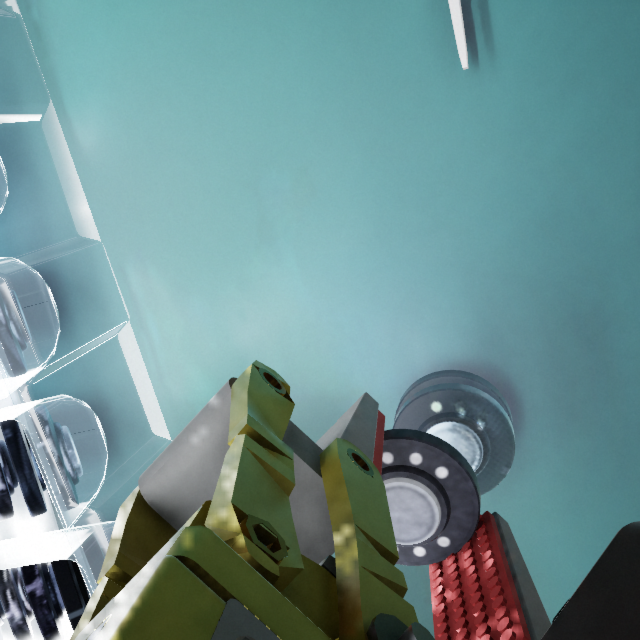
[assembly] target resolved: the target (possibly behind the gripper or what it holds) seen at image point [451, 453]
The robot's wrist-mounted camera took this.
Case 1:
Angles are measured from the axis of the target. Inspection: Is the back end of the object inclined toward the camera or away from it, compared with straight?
The back end is inclined 2° away from the camera.
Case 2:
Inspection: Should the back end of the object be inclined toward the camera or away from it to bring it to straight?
The back end should be inclined 2° toward the camera.
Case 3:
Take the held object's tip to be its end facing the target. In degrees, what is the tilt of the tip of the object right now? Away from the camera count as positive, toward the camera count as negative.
-2°
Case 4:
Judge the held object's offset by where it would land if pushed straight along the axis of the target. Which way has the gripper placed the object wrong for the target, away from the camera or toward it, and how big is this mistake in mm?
Toward the camera, 2.0 mm.
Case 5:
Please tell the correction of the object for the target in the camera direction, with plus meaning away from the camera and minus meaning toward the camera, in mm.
+2.0 mm
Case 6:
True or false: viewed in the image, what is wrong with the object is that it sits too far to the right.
False
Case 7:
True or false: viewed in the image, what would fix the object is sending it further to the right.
True
